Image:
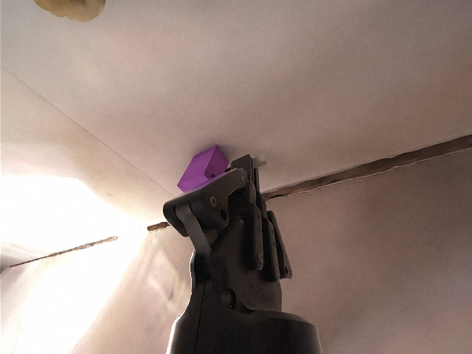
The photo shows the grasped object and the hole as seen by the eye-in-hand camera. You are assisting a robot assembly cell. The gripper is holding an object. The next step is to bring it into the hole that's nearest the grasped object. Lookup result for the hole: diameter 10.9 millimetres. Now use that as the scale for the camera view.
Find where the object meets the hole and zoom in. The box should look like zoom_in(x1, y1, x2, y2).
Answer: zoom_in(170, 130, 270, 230)
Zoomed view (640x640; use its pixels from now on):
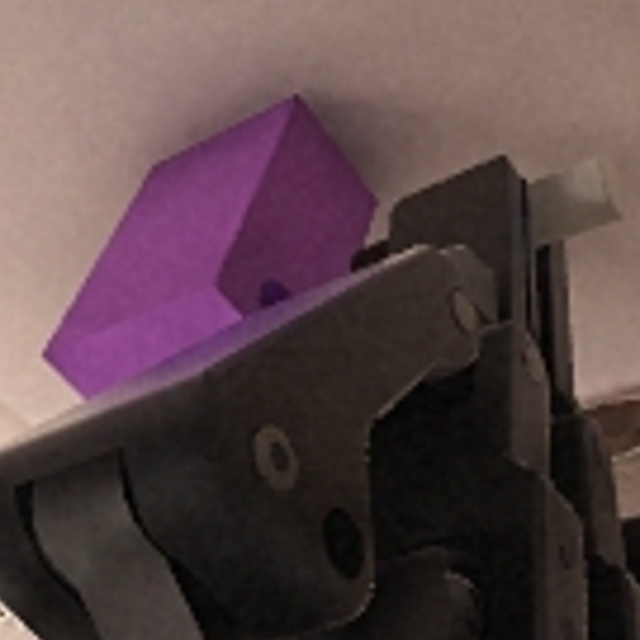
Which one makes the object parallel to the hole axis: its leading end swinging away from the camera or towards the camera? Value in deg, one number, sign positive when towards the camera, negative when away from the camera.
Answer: 0
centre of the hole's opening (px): (279, 309)
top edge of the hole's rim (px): (267, 279)
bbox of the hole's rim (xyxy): [258, 279, 299, 339]
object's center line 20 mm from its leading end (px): (469, 237)
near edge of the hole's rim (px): (262, 316)
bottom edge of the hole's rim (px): (291, 339)
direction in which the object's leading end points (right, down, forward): [-0.84, 0.32, 0.44]
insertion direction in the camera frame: [-0.84, 0.31, 0.45]
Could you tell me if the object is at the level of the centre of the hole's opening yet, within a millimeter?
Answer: no
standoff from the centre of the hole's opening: 16 mm
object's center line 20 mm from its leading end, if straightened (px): (469, 238)
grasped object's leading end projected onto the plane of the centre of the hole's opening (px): (290, 308)
